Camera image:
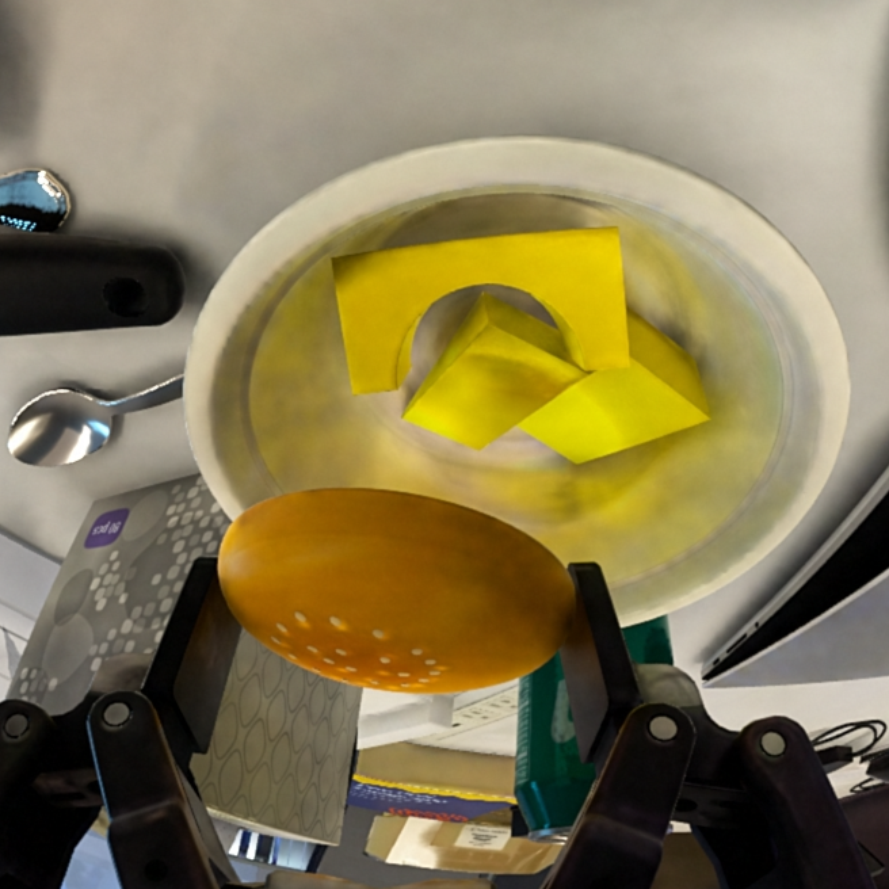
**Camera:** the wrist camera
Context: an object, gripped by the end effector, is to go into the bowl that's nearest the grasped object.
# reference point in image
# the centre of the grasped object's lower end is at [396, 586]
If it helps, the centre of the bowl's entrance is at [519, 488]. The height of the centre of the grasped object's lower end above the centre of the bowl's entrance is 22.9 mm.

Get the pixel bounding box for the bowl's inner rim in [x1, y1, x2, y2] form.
[214, 186, 818, 626]

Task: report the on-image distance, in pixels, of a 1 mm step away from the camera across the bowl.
2.9

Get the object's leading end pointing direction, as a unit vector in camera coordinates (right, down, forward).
[0.10, -0.78, 0.62]

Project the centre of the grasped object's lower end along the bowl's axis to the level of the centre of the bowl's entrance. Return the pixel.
[409, 502]

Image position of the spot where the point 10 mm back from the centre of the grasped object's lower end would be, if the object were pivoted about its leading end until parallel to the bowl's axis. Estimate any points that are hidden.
[390, 628]

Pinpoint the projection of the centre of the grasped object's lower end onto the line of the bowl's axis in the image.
[520, 576]

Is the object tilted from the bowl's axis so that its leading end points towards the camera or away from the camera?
towards

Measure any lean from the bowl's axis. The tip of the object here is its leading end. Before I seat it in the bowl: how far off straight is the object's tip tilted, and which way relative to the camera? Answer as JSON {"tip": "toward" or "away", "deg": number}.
{"tip": "toward", "deg": 5}

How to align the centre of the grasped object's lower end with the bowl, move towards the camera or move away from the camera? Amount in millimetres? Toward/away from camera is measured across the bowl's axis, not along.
7.6 mm towards

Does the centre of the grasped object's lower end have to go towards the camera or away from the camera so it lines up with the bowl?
towards
